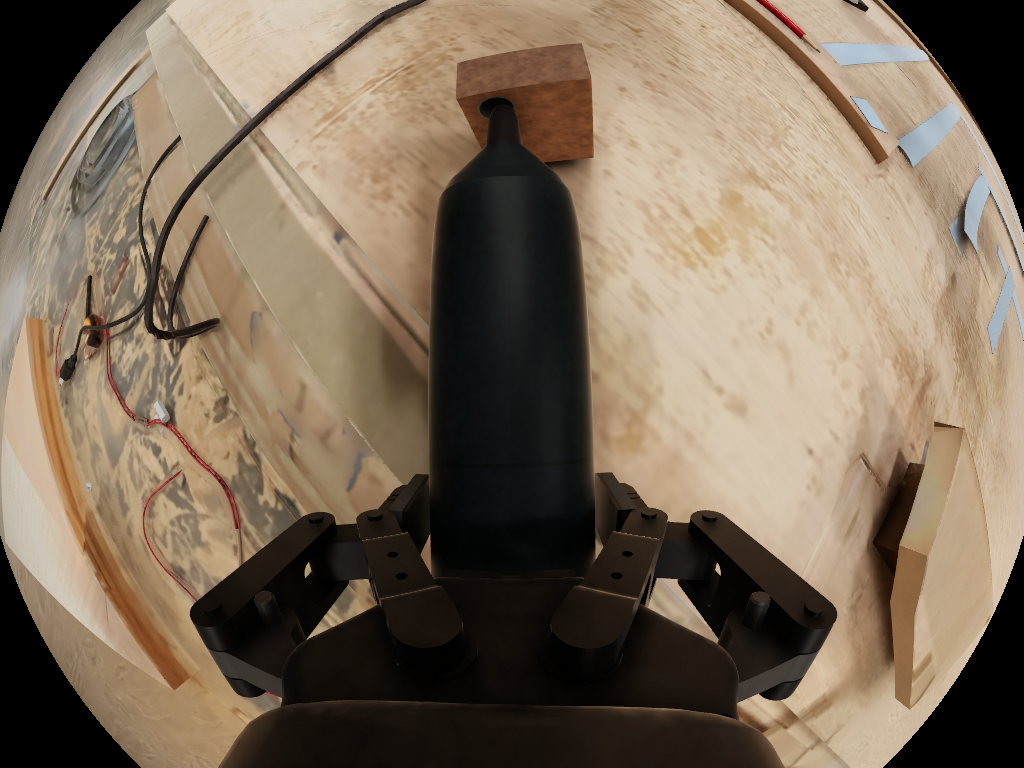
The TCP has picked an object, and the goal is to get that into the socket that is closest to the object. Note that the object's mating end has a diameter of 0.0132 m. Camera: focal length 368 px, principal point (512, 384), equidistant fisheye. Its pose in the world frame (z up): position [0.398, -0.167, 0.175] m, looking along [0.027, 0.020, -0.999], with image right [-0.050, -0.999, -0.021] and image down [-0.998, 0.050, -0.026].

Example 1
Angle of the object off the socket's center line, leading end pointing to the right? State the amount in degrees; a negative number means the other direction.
1.4
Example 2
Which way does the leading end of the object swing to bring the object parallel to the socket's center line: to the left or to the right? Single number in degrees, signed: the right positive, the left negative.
-1.4
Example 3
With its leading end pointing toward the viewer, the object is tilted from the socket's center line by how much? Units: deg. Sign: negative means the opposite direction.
-4.5
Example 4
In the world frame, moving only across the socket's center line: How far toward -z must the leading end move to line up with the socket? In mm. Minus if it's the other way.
-0.6
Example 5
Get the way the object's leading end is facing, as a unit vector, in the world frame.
[1.00, -0.02, -0.08]
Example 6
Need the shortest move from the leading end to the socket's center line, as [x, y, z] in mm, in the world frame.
[0.0, 2.8, 0.6]
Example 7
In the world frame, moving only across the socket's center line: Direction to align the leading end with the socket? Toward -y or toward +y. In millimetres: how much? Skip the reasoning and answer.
2.8 mm +y
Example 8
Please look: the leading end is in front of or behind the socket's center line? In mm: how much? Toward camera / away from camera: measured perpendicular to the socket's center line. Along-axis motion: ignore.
0.6 mm behind
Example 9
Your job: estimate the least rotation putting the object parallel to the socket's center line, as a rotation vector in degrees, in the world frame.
[0, -4, 1]
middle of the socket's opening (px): (496, 108)
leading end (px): (503, 112)
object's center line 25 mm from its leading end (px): (504, 151)
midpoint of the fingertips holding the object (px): (513, 496)
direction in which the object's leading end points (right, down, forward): [-0.02, -0.99, 0.11]
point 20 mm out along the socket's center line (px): (498, 141)
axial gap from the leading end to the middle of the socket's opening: 2.1 mm
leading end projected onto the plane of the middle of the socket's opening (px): (503, 109)
